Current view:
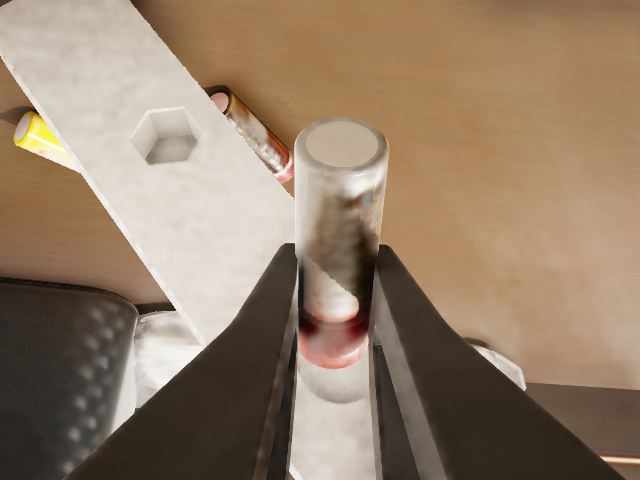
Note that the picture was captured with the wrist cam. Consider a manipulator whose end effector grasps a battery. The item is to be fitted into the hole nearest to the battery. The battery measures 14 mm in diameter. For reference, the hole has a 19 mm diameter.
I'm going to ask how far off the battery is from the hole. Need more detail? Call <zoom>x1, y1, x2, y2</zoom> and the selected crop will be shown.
<zoom>130, 100, 500, 470</zoom>
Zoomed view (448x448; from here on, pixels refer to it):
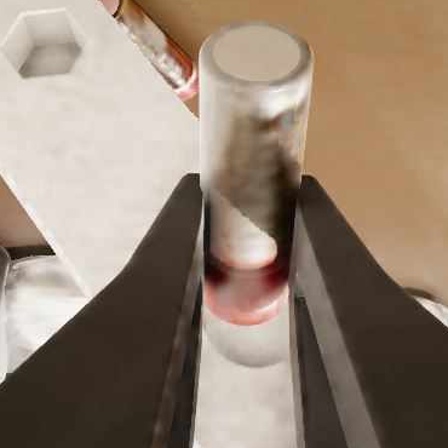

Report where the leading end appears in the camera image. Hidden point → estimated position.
(244, 295)

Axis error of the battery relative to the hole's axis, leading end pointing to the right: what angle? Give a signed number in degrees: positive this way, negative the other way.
-1

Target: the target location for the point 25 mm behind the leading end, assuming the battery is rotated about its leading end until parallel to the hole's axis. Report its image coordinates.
(245, 241)

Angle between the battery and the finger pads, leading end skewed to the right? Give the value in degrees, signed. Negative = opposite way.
0

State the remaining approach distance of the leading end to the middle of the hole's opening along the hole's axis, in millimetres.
17.1 mm

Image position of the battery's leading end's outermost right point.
(286, 297)

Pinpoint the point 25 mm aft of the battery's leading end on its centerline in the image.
(249, 191)

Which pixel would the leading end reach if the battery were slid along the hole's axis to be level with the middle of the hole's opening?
(244, 323)

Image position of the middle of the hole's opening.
(255, 315)

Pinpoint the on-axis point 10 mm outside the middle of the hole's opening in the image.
(256, 299)

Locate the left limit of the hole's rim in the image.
(202, 313)

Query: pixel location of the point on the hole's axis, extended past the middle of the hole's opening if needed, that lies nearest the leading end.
(257, 286)

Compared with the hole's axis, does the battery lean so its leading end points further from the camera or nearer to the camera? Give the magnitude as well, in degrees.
19° nearer

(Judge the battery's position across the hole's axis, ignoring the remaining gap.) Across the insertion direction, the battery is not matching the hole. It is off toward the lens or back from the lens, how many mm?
Toward the lens, 1.6 mm.

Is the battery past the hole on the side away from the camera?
No
